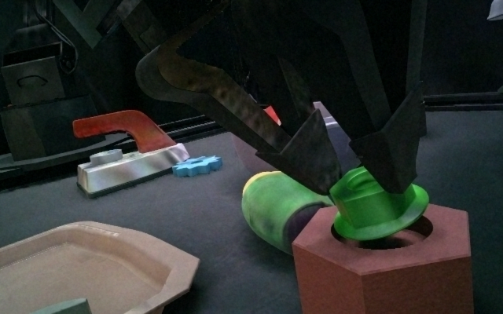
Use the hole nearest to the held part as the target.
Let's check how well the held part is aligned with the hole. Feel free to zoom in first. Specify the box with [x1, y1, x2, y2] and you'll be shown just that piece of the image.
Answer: [280, 114, 480, 314]
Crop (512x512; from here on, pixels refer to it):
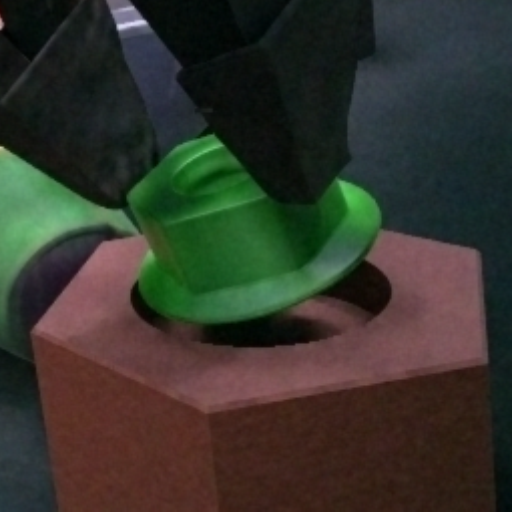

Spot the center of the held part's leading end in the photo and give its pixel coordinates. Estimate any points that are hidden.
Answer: (254, 249)

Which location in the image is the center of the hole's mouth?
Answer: (255, 288)

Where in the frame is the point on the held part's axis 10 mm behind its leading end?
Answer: (227, 188)

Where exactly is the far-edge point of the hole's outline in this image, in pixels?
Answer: (250, 241)

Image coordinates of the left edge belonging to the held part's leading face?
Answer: (140, 282)

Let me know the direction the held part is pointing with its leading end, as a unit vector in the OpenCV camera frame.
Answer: [0.45, 0.86, 0.25]

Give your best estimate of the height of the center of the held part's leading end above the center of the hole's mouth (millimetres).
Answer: 5.8 mm

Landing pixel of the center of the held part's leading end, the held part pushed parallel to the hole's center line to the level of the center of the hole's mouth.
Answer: (258, 288)

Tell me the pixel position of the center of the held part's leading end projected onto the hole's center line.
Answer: (251, 248)

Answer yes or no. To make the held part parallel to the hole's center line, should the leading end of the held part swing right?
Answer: no

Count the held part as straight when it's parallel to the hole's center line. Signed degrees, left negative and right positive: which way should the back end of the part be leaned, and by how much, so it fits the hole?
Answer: +15.6°

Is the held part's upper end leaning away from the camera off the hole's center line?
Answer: no
